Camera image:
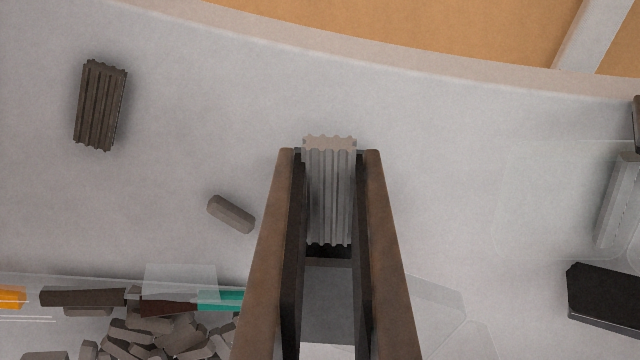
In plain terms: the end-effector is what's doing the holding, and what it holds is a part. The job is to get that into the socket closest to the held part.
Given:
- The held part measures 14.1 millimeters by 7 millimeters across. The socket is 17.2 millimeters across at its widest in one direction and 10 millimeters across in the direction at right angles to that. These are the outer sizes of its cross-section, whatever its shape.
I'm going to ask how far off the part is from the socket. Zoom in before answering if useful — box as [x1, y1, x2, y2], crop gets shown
[190, 80, 420, 310]
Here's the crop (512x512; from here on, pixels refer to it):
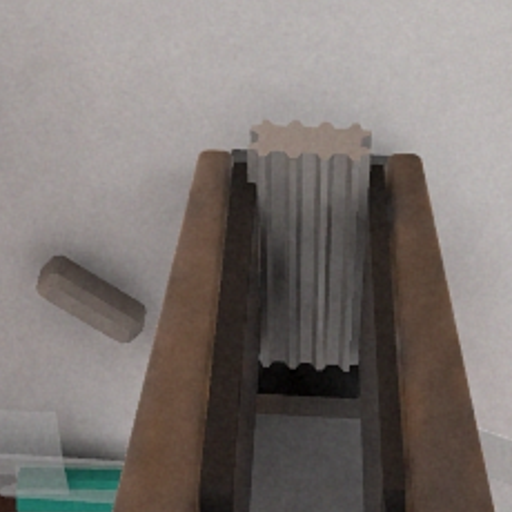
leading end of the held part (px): (306, 349)
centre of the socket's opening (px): (307, 370)
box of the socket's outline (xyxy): [243, 343, 369, 399]
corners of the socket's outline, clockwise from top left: (251, 343), (369, 349), (367, 399), (243, 392)
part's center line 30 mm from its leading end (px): (309, 179)
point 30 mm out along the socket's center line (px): (307, 199)
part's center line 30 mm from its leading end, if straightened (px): (306, 167)
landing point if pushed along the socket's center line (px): (306, 388)
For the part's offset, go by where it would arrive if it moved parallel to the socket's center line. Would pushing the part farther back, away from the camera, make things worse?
No
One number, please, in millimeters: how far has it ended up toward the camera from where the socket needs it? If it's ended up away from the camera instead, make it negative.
+3.4 mm
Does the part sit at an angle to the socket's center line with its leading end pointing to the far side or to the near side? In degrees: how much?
far side, 4.3°
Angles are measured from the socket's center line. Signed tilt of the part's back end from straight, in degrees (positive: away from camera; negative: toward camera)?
-4.3°
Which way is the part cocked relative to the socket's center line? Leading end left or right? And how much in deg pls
left, 0.7°
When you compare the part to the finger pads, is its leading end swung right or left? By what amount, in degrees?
0.0°
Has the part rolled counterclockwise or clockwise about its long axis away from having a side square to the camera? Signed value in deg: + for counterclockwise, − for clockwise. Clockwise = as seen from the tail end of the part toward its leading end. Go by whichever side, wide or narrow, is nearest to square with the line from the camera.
-3.0
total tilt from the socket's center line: 4.4°
